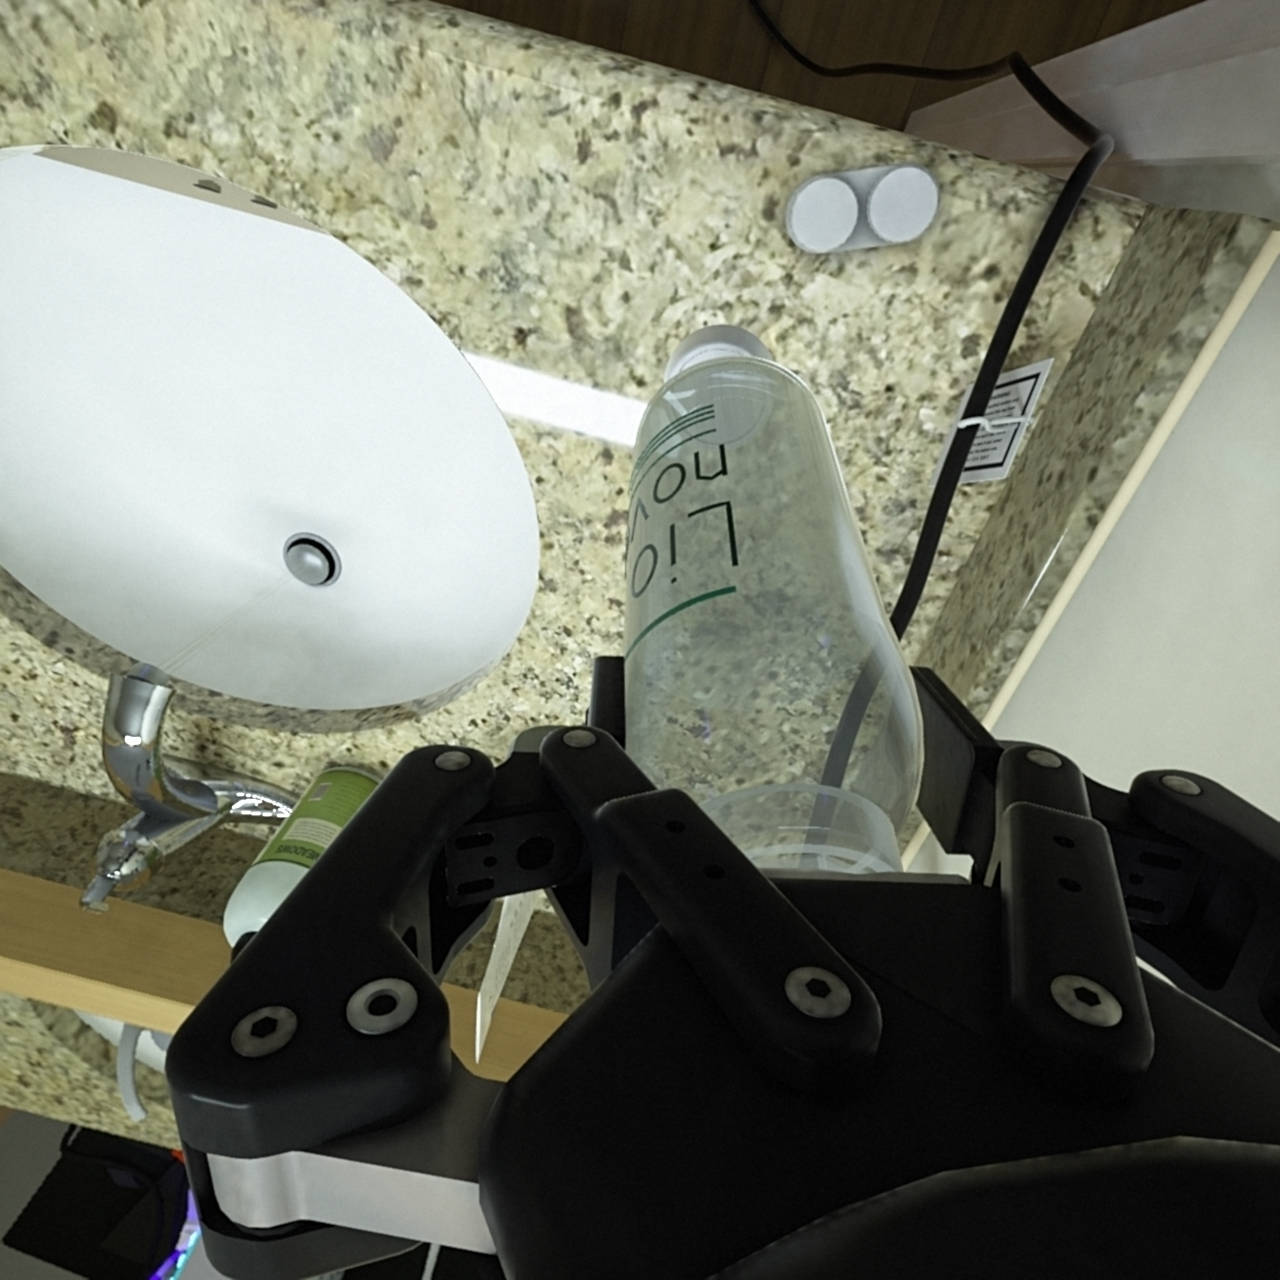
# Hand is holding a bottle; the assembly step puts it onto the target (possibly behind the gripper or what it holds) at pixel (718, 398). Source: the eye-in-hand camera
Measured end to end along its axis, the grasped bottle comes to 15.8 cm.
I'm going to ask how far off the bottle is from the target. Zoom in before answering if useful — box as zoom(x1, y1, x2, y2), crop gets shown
zoom(590, 230, 1190, 830)
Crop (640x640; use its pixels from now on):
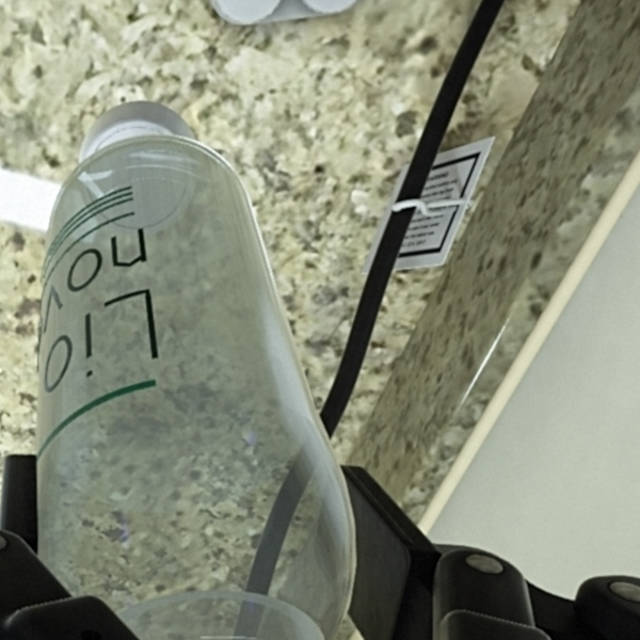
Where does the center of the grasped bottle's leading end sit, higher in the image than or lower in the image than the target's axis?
lower
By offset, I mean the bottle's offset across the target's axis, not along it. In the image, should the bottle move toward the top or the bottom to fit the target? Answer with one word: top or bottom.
top
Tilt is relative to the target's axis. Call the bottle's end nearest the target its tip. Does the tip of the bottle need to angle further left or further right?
Further right
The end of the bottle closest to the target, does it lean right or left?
It leans left.
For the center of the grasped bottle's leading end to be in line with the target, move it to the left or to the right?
left
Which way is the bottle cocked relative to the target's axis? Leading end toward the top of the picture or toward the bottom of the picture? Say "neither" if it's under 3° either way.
up
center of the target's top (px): x=136, y=179
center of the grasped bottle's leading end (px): x=147, y=224
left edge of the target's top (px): x=79, y=178
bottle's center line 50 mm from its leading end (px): x=162, y=340
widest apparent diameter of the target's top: 118 px
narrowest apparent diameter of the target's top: 113 px
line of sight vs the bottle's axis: 33°
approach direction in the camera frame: [0.12, -0.51, 0.85]
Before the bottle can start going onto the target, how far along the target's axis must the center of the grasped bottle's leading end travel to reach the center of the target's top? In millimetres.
Unclear from nearly end-on: probably 0 to 24 mm. A look from the side would help.
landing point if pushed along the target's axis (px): x=148, y=210
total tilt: 17°
